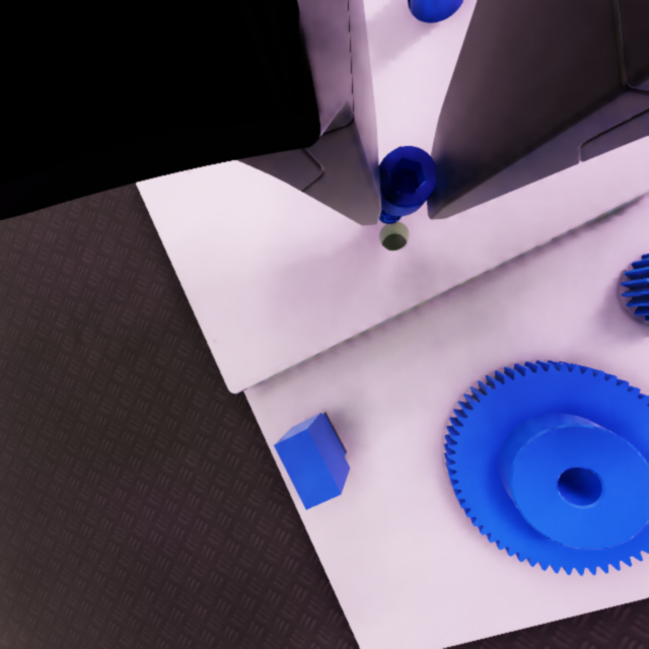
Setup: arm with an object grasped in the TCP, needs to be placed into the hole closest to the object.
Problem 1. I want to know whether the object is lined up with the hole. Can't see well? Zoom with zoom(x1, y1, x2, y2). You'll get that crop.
zoom(310, 140, 460, 290)
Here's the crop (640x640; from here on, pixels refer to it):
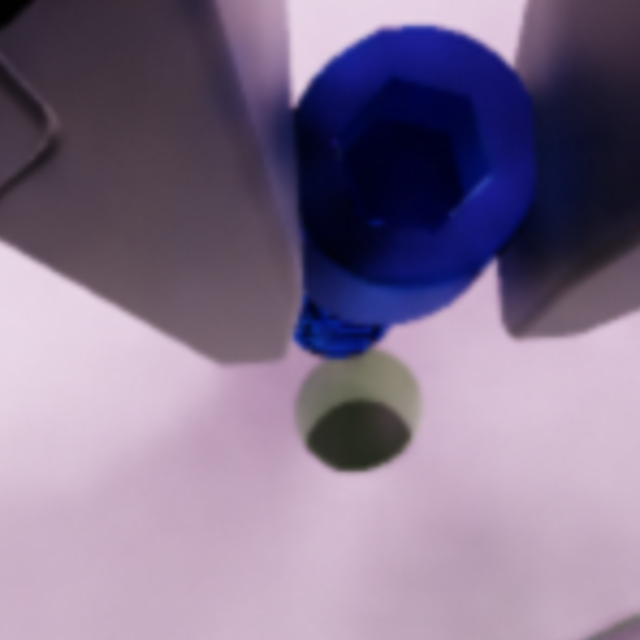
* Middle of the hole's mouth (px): x=358, y=409
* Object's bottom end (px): x=337, y=300
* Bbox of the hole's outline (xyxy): [296, 348, 420, 471]
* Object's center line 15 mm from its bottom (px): x=374, y=233
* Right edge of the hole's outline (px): x=421, y=403
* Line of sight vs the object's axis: 16°
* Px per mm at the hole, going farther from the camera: 13.6
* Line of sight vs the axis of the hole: 15°
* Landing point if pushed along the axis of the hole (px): x=338, y=319
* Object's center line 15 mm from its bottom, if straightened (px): x=332, y=215
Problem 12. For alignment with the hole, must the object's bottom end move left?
No
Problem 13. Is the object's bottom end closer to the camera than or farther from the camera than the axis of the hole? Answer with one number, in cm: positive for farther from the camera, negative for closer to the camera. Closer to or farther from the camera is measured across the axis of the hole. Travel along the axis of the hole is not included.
+0.68
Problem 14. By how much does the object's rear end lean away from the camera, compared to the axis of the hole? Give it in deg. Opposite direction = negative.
-5
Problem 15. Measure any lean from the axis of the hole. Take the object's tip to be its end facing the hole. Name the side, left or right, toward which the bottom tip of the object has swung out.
left
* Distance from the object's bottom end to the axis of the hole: 0.68 cm
